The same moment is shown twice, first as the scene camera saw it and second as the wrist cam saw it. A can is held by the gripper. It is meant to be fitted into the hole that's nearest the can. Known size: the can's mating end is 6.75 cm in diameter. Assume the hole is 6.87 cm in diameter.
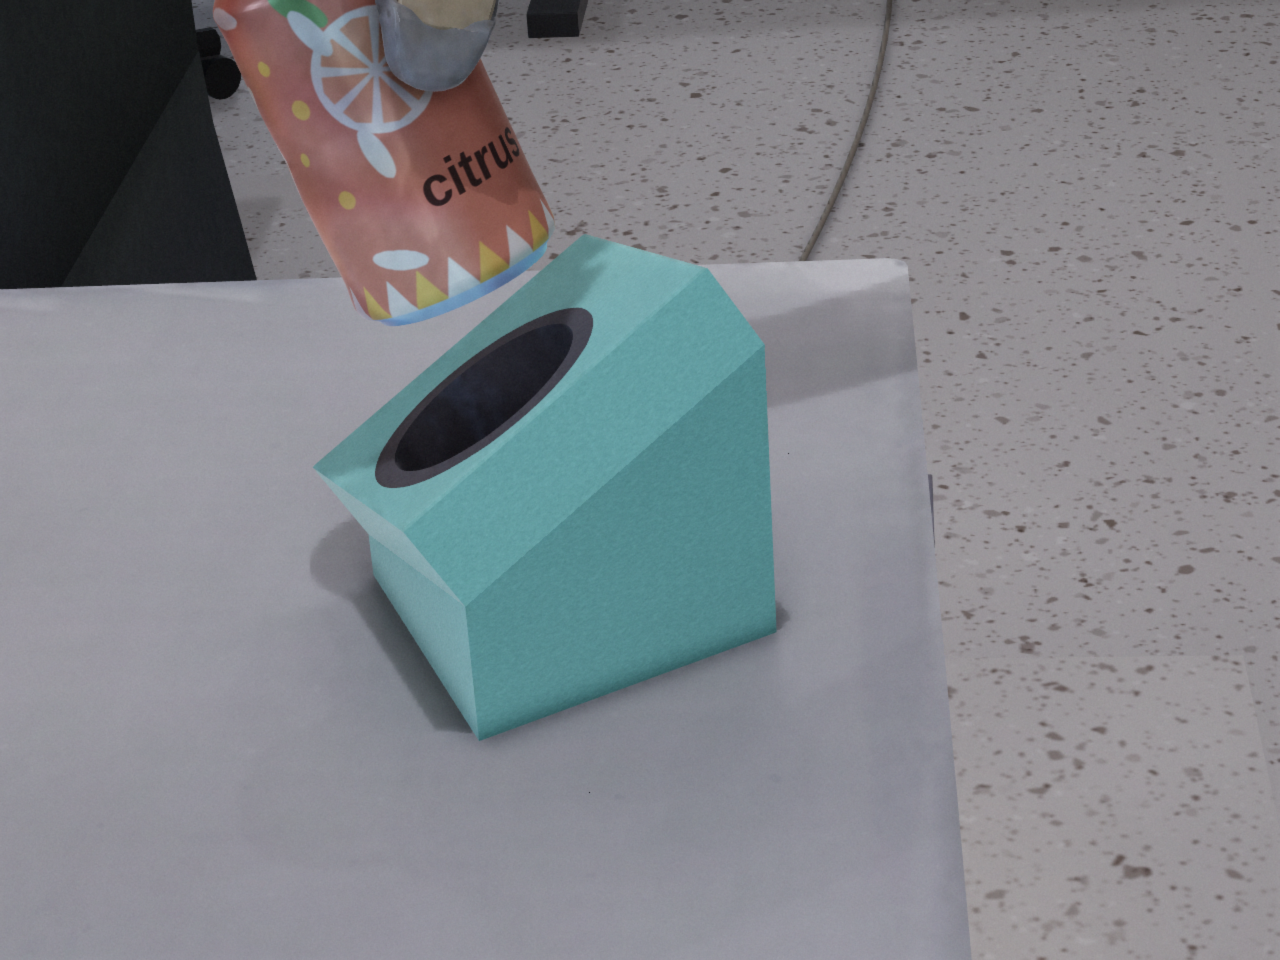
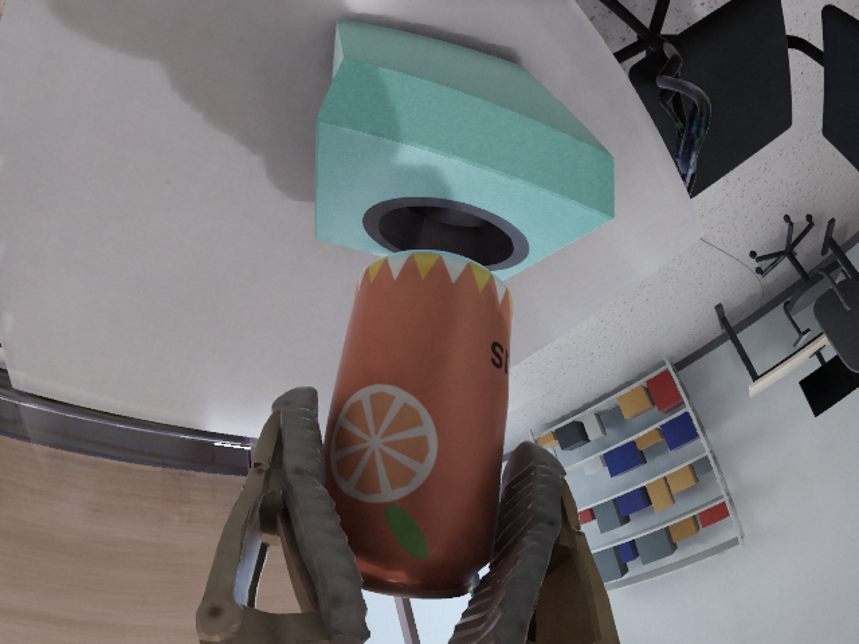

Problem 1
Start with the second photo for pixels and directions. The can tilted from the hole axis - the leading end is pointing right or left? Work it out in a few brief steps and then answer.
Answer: Leading end at (435,284)
50 mm back along its center line: (419,397)
If it were straight, that would be at (412,399)
The difference has a component of 6.6 px right
At about 2.5 px/mm, that's 6.6 / 2.5 = 2.6 mm
Its rear end leans asin(2.6 / 50) = 3° that way, so its leading end points left
So: left

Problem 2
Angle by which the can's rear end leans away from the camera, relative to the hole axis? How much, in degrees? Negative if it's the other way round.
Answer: -12

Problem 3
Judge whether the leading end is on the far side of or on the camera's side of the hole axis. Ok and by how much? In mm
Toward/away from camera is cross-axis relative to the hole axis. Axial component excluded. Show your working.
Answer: The second photo: leading end at (435,284), hole at (445,240)
The first photo: leading end at (465,286), hole at (483,396)
Let g be the gap along the axis, d the offset away from the second photo's camera, and s the offset to the right in the second photo
s ≈ -0.4 mm
In the second photo it looks 19.8 mm out along the axis: 0.92 g + 0.39 d = 19.8
In the first photo it looks 16.9 mm across the axis (right is positive): -0.94 d + 0.35 s = 16.9
Solving: g = 29.2 mm, d = -18.1 mm
So: camera's side, 18.1 mm
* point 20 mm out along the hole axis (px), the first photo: (444,347)
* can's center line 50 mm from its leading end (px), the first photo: (396,140)
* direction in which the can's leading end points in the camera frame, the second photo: [0.13, -0.90, 0.41]
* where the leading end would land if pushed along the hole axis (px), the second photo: (447,224)
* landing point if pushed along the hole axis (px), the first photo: (521,357)

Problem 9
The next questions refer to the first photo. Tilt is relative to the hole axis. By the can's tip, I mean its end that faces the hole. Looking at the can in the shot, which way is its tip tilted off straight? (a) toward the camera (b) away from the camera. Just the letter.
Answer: a

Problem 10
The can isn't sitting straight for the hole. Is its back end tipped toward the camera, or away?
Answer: Away
